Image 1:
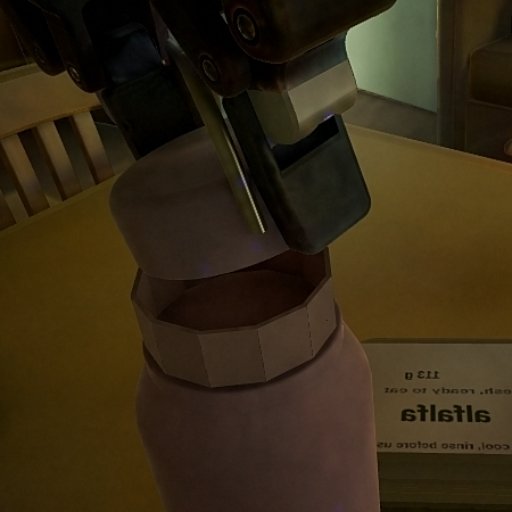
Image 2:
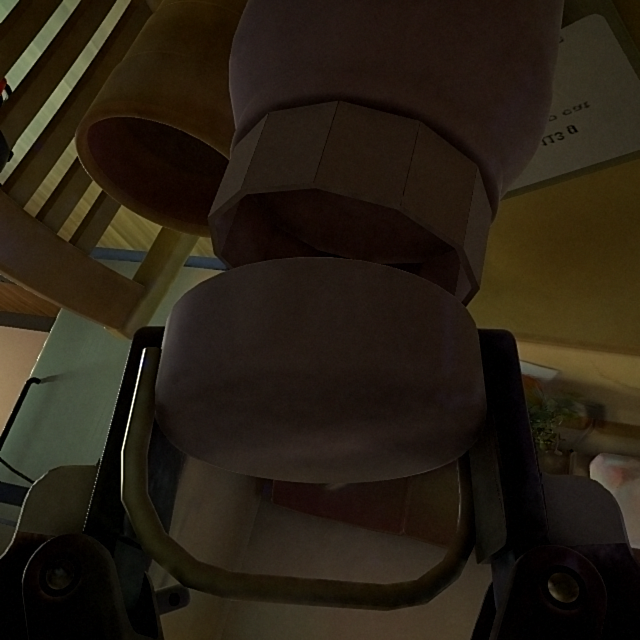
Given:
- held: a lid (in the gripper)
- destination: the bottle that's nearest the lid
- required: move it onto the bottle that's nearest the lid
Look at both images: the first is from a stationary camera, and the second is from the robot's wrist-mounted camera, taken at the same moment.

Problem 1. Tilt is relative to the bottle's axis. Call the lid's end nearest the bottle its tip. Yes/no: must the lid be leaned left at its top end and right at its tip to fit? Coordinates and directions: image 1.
no

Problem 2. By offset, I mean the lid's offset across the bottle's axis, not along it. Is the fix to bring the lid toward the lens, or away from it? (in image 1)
Toward the lens, 3.0 mm.

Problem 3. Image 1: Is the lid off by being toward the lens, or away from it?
Away from the lens, 3.0 mm.

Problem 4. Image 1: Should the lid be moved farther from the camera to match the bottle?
No

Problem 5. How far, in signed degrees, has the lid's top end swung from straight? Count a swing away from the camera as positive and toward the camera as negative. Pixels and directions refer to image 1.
+8°

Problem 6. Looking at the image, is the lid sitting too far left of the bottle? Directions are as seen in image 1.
No

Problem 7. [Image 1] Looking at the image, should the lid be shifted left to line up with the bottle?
Yes

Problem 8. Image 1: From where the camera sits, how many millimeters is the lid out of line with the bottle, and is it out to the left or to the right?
6.0 mm, to the right
